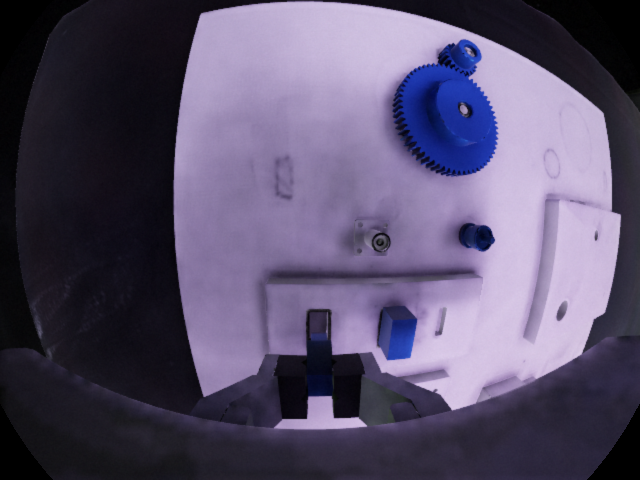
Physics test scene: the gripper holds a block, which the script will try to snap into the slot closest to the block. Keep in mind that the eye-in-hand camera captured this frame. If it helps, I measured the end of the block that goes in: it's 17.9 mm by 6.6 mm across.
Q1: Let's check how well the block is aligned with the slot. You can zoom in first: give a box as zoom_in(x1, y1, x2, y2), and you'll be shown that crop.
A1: zoom_in(240, 270, 380, 410)
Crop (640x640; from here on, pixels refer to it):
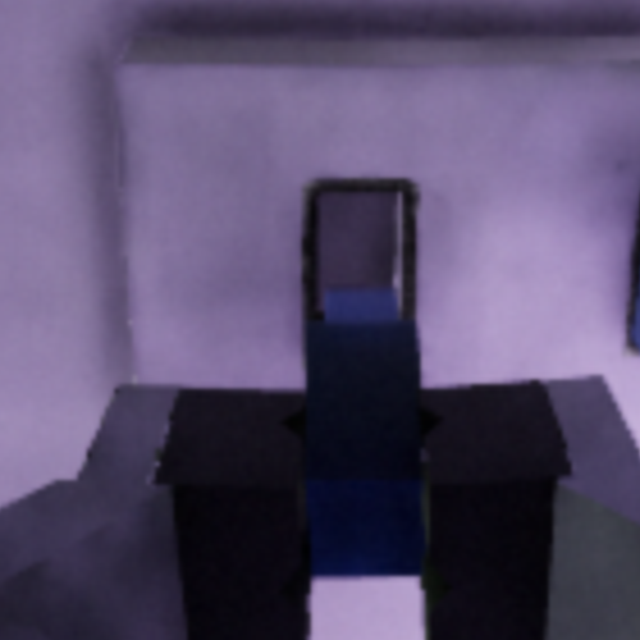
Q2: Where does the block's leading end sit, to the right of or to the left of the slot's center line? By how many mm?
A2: Left, 0.2 mm
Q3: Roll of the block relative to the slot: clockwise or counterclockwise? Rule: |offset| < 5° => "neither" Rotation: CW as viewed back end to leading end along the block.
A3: neither
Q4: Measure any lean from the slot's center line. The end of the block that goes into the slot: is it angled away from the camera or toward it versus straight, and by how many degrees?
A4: Away from the camera, 4.1°
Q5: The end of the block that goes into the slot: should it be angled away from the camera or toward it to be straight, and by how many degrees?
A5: Toward the camera, 4.1°
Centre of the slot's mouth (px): (359, 280)
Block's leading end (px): (364, 367)
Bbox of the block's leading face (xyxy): [325, 281, 400, 446]
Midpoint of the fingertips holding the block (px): (363, 453)
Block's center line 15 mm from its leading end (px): (367, 454)
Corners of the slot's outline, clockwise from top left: (316, 192), (404, 192), (399, 359), (317, 360)
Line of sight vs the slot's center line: 29.0°
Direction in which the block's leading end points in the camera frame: [-0.02, -0.07, 1.00]
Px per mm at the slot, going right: 9.4
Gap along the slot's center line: 16.5 mm
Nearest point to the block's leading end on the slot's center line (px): (366, 363)
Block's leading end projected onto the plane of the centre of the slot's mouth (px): (357, 283)
